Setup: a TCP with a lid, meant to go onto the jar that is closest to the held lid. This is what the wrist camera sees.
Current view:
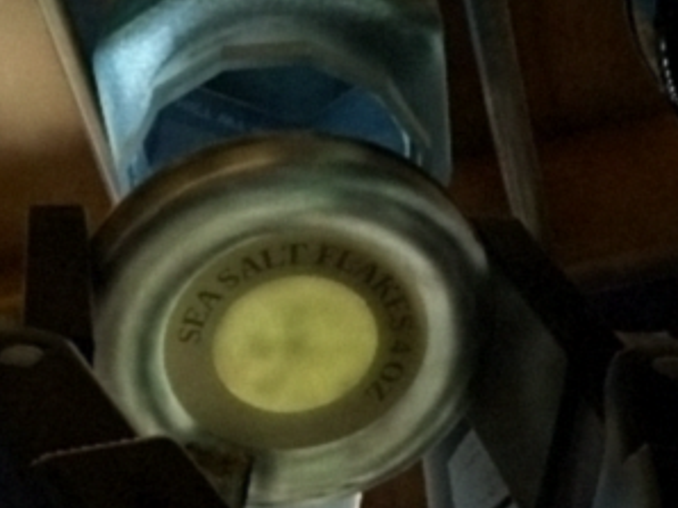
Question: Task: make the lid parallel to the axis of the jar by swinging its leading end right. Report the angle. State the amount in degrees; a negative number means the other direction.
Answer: 10
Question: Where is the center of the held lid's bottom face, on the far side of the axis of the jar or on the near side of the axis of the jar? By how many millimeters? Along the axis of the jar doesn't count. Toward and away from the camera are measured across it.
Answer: 0 mm
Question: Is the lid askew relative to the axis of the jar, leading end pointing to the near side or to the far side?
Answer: Far side
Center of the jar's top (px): (273, 195)
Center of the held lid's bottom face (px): (275, 318)
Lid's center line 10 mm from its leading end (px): (290, 367)
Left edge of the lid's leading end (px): (64, 333)
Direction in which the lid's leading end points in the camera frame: [-0.02, -0.50, 0.87]
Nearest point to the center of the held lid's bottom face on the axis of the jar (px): (272, 317)
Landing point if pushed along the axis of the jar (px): (276, 196)
